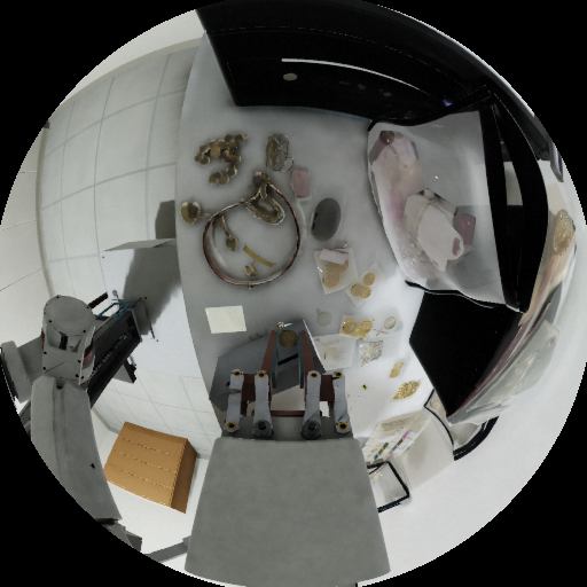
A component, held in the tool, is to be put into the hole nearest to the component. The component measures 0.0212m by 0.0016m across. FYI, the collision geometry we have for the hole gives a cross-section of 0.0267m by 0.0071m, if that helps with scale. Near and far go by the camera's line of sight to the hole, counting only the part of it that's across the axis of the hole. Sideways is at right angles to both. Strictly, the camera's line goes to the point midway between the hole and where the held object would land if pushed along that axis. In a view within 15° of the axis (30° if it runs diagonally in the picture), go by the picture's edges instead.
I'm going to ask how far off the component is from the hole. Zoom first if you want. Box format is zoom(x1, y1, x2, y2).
zoom(260, 290, 380, 410)
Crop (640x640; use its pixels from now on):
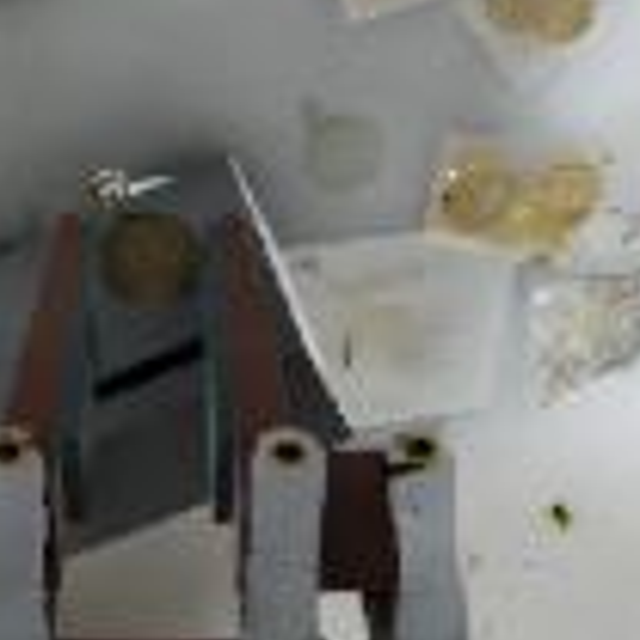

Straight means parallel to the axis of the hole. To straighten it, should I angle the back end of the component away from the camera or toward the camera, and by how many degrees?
Toward the camera, 7 degrees

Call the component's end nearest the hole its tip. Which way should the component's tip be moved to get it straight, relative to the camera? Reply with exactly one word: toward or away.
away

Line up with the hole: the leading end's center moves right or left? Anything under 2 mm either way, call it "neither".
Left

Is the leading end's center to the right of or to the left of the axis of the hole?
Right

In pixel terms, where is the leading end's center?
(174, 305)

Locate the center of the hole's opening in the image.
(150, 369)

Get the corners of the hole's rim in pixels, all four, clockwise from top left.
(90, 384), (206, 332), (212, 353), (93, 405)

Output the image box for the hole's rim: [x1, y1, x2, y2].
[90, 332, 212, 405]

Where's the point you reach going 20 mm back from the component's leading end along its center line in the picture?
(129, 224)

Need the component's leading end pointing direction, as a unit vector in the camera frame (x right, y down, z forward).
[0.42, 0.87, 0.26]

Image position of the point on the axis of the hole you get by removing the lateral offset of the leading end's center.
(123, 328)

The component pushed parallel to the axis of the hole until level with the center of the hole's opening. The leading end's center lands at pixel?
(199, 347)
